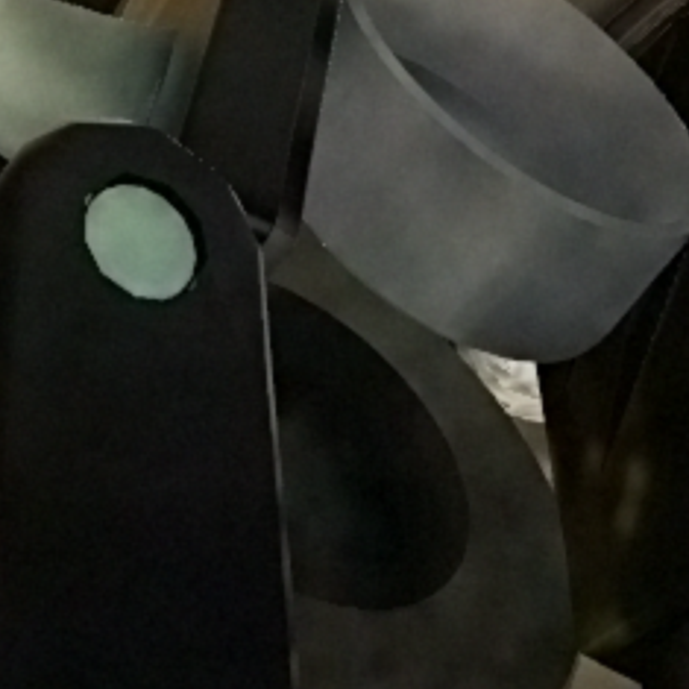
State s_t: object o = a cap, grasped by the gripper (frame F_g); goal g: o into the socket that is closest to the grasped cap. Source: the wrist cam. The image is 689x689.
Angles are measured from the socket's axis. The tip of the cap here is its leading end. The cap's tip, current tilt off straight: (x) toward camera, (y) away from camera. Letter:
y
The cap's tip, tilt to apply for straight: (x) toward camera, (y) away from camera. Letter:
x
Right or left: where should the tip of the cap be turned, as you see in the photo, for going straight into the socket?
right
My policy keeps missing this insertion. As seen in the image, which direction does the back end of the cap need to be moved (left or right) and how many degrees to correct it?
Left, 4 degrees
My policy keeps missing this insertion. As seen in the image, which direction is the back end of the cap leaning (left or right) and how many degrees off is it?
Right, 4 degrees
